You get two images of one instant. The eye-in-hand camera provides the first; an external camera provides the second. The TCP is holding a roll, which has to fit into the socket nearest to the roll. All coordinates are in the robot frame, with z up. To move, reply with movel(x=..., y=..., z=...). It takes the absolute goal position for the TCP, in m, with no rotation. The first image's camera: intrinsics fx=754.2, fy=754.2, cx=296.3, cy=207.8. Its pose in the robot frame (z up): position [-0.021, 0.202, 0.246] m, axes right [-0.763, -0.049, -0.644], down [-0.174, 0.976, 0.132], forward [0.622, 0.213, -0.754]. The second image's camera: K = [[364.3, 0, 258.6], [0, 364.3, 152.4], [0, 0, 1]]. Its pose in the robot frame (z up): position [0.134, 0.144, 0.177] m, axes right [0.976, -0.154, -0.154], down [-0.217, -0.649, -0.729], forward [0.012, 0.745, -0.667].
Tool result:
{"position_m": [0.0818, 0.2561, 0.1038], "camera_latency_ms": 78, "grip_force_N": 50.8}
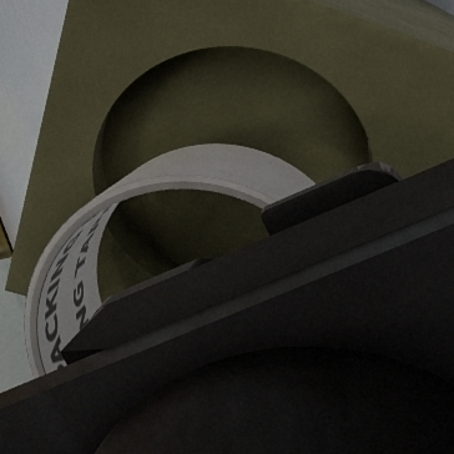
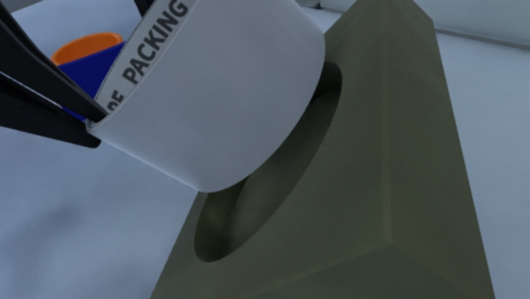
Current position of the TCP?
[0.0818, 0.2561, 0.1038]
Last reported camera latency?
78 ms
